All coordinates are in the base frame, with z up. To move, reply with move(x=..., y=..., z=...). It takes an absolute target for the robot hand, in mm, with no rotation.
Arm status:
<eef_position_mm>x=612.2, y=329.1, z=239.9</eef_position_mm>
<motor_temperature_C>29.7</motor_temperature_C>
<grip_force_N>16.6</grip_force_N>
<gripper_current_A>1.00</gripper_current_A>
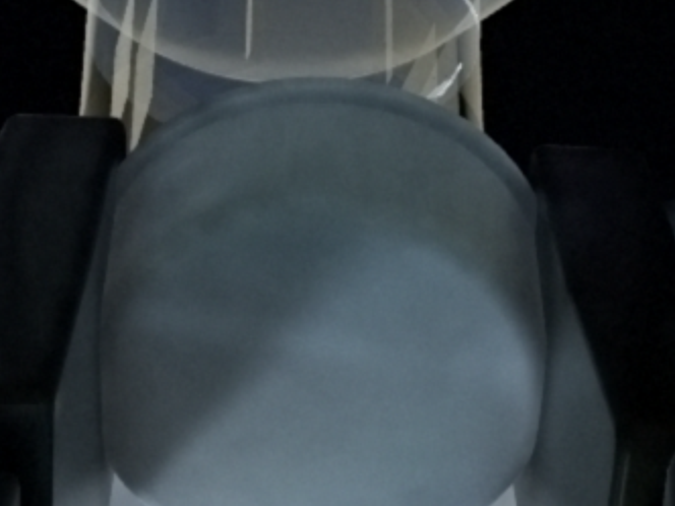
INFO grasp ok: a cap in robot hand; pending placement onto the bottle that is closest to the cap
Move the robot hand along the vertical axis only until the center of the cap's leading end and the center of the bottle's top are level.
move(x=612.2, y=329.1, z=232.7)
